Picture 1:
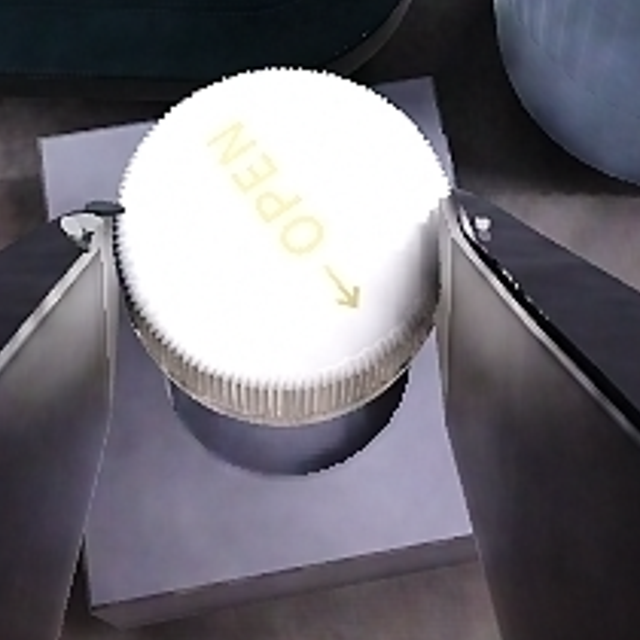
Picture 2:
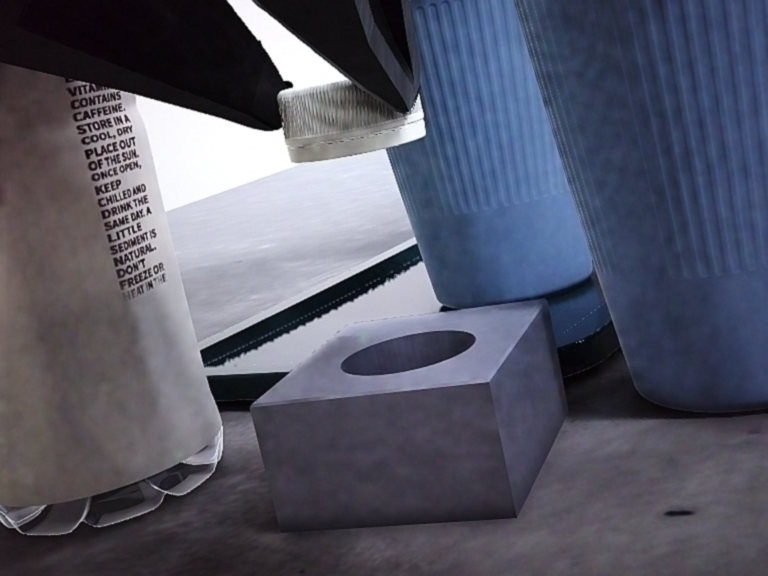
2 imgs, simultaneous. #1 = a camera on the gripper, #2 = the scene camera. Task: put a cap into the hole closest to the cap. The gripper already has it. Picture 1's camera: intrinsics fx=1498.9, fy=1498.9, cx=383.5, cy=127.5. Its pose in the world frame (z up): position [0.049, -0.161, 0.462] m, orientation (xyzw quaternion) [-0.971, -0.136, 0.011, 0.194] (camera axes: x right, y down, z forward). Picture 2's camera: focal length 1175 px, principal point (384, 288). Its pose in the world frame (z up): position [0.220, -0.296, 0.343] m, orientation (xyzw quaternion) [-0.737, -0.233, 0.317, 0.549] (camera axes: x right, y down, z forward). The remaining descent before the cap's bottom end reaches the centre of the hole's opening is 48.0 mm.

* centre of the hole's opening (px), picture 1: (286, 349)
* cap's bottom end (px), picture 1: (285, 270)
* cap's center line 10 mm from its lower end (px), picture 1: (285, 238)
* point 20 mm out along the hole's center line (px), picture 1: (281, 307)
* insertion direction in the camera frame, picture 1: [-0.03, 0.38, 0.92]
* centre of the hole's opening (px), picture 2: (407, 352)
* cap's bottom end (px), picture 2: (358, 148)
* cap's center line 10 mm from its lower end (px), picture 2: (349, 102)
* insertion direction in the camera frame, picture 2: [0.21, 0.96, 0.20]
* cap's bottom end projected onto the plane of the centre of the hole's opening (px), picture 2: (404, 357)
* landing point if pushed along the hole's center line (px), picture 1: (297, 382)

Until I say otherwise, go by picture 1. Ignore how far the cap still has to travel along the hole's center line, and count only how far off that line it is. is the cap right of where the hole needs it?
yes

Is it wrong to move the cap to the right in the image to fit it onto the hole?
Yes

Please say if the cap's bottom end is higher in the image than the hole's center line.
no

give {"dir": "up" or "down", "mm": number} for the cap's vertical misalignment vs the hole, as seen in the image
{"dir": "down", "mm": 4.2}

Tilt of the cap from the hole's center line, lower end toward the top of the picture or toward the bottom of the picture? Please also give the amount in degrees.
0°

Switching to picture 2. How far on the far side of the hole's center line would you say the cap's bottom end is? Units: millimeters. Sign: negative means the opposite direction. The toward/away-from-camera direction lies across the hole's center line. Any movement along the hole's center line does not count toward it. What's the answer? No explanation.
-4.3

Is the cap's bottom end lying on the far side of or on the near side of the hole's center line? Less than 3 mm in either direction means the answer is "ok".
near side
